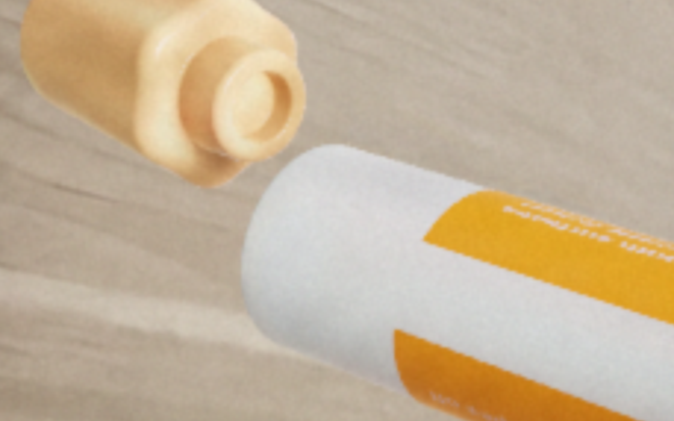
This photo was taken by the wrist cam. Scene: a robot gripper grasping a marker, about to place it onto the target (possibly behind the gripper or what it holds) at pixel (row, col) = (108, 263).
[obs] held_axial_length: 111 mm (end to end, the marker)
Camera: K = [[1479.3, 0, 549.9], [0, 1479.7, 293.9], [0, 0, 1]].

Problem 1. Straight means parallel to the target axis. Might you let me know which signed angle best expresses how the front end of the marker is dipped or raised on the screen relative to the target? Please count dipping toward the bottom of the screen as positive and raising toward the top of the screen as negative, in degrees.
+4°
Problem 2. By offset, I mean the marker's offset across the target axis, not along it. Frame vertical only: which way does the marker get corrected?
Toward the top
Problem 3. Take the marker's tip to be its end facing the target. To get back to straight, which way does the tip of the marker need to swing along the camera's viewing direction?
Away from the camera
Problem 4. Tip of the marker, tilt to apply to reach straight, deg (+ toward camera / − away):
-4°
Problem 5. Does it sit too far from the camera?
No.
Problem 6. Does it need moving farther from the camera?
Yes.
